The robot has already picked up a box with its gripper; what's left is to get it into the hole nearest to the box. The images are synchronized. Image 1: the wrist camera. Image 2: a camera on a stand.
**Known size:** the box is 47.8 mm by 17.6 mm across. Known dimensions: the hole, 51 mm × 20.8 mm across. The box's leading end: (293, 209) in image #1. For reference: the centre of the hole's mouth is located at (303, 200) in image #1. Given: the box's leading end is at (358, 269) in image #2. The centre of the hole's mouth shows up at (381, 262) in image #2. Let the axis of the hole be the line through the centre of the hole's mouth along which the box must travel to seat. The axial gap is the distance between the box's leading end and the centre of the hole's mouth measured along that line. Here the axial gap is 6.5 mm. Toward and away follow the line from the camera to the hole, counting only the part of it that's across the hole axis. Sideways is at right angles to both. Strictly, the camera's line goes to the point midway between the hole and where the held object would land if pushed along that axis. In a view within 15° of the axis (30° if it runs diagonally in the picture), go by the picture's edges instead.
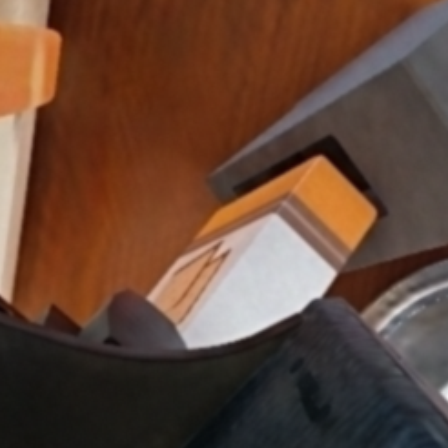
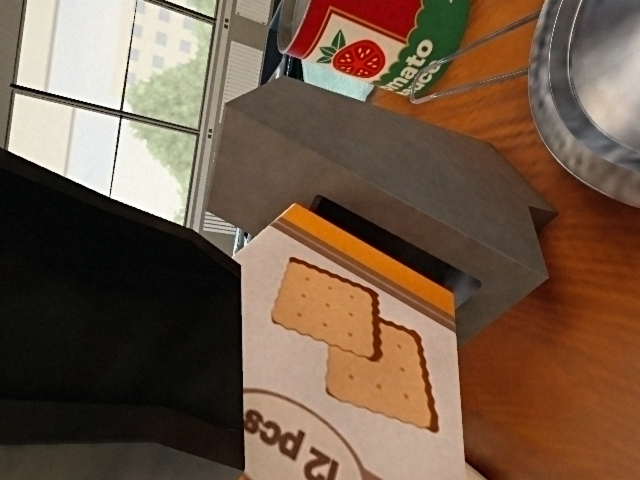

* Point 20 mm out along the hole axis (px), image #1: (243, 252)
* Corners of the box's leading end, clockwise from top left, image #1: (219, 207), (322, 149), (382, 211), (270, 256)

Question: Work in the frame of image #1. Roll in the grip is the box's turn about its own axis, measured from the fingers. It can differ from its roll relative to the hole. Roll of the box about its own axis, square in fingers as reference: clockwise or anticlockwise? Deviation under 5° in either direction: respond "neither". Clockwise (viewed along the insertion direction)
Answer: neither

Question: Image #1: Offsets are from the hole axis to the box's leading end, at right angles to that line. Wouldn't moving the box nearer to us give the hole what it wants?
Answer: No

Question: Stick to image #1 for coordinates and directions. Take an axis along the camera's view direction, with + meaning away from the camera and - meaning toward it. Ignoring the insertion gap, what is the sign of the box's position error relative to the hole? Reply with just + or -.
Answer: -
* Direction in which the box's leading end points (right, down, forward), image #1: [0.52, -0.71, 0.48]
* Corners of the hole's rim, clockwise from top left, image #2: (316, 192), (484, 283), (439, 324), (293, 244)
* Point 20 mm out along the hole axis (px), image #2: (367, 312)
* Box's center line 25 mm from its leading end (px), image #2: (335, 325)

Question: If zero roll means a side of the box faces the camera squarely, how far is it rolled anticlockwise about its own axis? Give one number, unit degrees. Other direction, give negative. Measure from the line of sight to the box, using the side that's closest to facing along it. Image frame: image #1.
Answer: -15

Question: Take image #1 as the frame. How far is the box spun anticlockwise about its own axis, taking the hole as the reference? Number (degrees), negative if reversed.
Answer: 0
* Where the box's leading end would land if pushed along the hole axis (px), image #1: (312, 192)
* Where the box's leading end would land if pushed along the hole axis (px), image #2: (363, 255)

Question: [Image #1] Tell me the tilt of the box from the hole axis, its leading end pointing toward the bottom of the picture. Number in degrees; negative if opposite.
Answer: -10

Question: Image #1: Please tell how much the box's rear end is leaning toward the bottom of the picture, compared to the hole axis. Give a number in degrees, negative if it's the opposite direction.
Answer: 10

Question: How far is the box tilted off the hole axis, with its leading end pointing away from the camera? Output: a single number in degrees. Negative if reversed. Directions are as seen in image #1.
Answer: 1
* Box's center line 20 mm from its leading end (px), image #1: (243, 274)
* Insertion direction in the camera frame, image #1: [0.66, -0.59, 0.47]

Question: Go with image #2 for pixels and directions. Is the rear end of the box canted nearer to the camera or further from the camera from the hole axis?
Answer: Nearer

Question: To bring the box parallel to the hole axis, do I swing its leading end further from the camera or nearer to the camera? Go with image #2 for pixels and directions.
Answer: Nearer

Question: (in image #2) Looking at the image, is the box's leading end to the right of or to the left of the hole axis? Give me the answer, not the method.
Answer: Left

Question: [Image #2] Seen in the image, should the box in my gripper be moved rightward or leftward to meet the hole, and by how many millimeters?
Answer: Rightward, 6 mm
